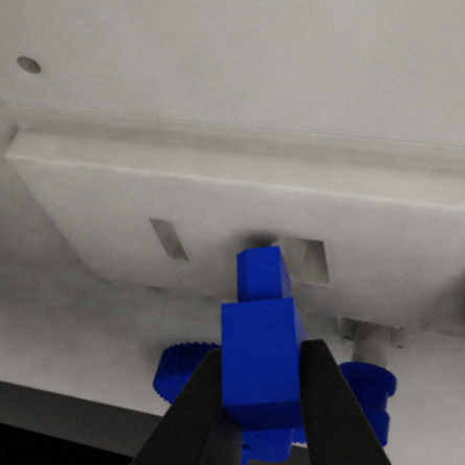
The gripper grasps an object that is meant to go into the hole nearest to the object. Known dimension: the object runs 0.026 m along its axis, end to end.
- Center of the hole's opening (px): (300, 262)
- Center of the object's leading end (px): (264, 266)
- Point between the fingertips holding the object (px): (276, 354)
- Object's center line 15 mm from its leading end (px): (267, 347)
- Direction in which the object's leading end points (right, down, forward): [-0.03, -0.83, 0.56]
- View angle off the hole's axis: 64.2°
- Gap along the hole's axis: 4.6 mm

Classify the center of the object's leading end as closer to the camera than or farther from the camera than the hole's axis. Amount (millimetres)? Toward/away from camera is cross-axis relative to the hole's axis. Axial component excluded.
4.3 mm closer

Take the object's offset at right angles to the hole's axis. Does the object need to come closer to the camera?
No.

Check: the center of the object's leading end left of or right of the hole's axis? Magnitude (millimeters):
6.5 mm left

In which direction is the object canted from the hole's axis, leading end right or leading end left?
Left

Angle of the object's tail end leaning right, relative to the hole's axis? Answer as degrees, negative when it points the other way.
15.6

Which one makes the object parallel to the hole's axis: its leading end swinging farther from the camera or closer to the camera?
Farther

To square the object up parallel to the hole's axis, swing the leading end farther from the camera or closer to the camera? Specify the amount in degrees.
1.6° farther
